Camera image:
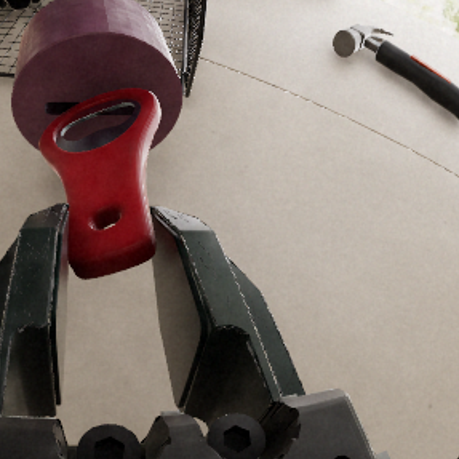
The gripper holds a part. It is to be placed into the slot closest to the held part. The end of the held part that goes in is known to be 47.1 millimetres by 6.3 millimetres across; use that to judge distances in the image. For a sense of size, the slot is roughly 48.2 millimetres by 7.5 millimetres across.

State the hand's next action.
Swing the part's back end 17 deg away from the camera, pivoting on its leading end. Turn it 25 deg clockwise, as seen from its back end. Shift the part 0.6 mm right and 10.6 mm away from the camera. Then push it straight in.

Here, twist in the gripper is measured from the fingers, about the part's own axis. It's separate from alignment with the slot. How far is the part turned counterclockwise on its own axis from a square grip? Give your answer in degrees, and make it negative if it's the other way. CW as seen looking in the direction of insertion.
22

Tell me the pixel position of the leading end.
(95, 100)

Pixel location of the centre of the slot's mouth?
(97, 108)

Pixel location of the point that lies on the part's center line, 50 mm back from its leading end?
(102, 159)

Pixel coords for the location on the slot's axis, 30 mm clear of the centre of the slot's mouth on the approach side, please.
(102, 155)

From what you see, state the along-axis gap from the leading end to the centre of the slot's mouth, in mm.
7.7 mm

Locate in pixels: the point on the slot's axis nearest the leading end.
(99, 119)

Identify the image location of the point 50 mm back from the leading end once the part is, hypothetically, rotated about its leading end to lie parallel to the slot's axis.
(104, 193)

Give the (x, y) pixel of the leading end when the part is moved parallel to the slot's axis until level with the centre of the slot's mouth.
(94, 90)

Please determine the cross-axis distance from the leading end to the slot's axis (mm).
10.6 mm
